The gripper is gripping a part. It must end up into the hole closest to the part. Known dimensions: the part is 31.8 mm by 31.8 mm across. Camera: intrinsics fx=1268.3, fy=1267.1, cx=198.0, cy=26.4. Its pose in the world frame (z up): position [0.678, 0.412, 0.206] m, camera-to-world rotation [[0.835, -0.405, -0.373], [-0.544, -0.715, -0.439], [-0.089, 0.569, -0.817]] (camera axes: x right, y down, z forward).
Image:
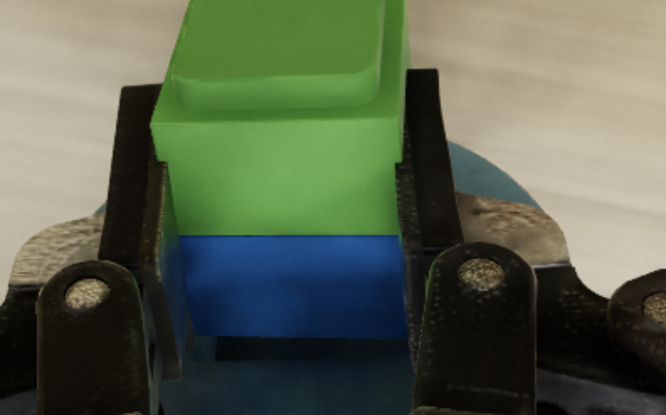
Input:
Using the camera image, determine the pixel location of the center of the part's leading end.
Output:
[312, 260]
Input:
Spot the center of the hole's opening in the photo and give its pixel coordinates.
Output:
[304, 276]
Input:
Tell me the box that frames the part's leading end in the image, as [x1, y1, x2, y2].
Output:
[193, 191, 420, 340]
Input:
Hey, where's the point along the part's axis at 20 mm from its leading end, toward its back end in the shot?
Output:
[298, 157]
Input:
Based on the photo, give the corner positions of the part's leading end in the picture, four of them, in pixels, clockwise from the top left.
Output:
[225, 193], [420, 191], [416, 340], [193, 336]
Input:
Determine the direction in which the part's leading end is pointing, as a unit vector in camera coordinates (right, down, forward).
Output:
[0.15, 0.84, 0.52]
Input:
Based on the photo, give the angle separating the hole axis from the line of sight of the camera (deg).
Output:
44
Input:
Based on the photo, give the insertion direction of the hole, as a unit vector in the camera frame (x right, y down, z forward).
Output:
[0.14, 0.82, 0.56]
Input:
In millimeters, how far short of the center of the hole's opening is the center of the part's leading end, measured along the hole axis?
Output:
4.9 mm
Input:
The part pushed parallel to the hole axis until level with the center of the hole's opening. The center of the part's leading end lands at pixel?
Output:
[315, 283]
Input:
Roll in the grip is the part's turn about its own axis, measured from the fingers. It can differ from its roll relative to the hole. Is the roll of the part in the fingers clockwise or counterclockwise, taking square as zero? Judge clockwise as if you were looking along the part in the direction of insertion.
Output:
clockwise
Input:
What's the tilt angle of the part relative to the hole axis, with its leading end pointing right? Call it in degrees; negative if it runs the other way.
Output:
+1
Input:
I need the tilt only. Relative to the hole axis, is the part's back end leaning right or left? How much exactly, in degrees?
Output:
1 degree left
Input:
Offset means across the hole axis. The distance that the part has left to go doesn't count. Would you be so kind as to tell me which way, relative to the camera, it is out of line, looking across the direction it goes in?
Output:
Toward the camera
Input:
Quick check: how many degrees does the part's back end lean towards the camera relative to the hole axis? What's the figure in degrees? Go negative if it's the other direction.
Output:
-2
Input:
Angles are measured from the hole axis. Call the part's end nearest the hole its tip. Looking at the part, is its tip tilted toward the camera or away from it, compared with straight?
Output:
toward
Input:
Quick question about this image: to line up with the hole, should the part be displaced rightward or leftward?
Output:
It should be displaced leftward.
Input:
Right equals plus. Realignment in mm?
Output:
-1.6 mm
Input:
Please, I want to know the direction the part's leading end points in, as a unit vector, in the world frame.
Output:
[-0.41, -0.91, 0.04]
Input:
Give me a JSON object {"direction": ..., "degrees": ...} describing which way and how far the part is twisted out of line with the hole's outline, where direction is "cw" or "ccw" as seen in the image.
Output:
{"direction": "cw", "degrees": 4}
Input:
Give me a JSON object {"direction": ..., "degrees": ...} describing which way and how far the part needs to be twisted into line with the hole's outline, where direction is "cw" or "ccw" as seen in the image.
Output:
{"direction": "ccw", "degrees": 4}
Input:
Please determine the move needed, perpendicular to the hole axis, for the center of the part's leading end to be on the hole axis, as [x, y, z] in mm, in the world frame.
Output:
[-1.6, 0.8, -1.5]
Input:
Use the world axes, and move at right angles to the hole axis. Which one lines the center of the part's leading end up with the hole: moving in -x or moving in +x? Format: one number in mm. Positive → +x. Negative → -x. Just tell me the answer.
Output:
-1.6
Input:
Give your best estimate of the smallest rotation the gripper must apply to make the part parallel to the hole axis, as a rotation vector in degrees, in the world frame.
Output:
[2, -1, -1]
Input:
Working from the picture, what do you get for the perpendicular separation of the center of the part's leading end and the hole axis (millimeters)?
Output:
2.3
